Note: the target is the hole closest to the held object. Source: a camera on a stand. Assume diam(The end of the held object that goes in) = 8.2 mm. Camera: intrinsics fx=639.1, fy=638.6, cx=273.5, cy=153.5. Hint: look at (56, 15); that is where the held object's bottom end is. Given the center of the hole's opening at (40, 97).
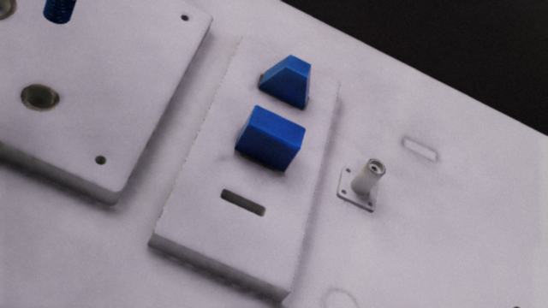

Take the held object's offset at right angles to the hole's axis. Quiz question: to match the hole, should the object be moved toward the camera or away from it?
Toward it
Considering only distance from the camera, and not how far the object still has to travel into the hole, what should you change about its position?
Move it closer to the camera
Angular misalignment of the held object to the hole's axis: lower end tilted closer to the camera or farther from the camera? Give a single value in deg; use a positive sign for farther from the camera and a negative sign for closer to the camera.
-2
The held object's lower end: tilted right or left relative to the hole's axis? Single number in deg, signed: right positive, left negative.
-5
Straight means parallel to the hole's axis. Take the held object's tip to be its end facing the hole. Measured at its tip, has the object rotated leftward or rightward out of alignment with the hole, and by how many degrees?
Leftward, 5°
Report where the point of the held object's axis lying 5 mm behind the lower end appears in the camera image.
(60, 3)
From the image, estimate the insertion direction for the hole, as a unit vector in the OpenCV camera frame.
[-0.38, 0.60, 0.70]
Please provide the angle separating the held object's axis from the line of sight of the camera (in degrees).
51°
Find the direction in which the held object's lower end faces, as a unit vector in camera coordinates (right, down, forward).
[-0.46, 0.60, 0.65]
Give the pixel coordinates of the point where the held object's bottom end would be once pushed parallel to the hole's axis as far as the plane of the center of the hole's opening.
(41, 93)
